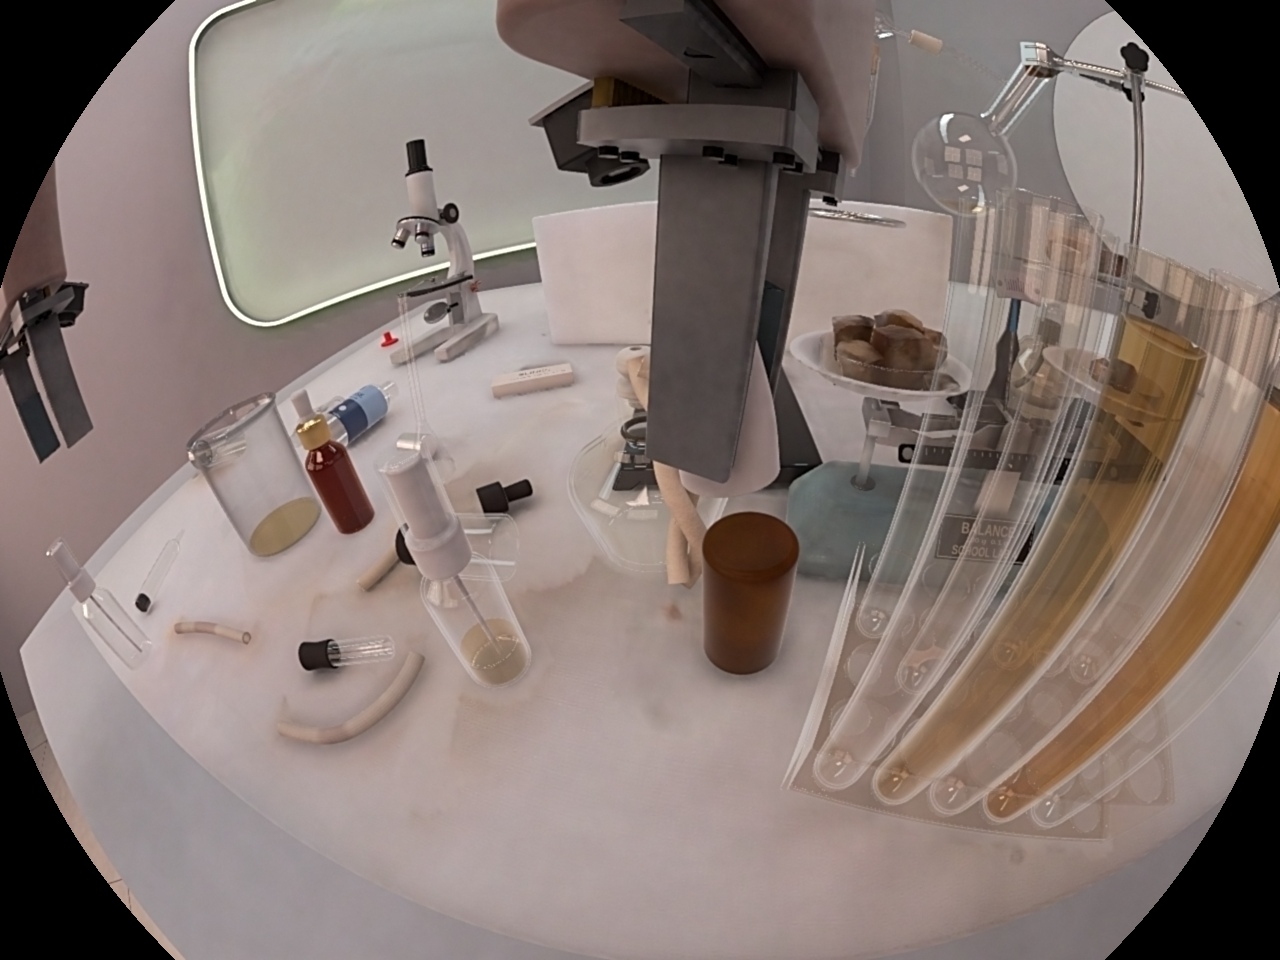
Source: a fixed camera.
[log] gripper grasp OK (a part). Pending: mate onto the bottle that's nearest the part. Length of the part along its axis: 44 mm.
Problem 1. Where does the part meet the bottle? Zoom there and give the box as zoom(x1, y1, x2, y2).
zoom(620, 380, 850, 610)
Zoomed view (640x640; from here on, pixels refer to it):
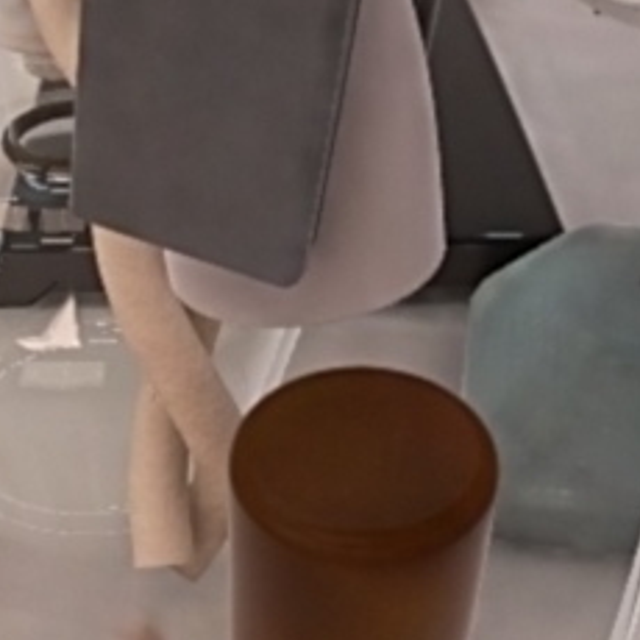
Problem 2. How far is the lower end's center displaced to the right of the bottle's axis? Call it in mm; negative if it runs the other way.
-7.5
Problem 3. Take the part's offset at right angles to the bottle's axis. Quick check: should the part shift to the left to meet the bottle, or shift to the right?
It should shift to the right.
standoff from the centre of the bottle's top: 22.1 mm
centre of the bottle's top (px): (366, 441)
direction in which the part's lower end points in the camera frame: [0.21, 0.88, 0.44]
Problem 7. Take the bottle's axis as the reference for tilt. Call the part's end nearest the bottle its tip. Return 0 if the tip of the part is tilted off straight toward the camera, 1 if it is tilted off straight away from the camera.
0
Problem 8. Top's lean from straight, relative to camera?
7° away from the camera.
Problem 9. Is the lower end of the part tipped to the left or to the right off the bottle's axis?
right
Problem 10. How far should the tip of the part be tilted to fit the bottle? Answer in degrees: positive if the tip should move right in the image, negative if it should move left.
-8°
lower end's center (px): (306, 258)
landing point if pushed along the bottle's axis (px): (302, 415)
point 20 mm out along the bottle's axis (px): (375, 299)
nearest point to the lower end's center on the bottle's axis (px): (376, 282)
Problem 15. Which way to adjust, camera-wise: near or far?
Near.
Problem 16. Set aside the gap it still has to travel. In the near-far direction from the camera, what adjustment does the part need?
Move it nearer the camera.
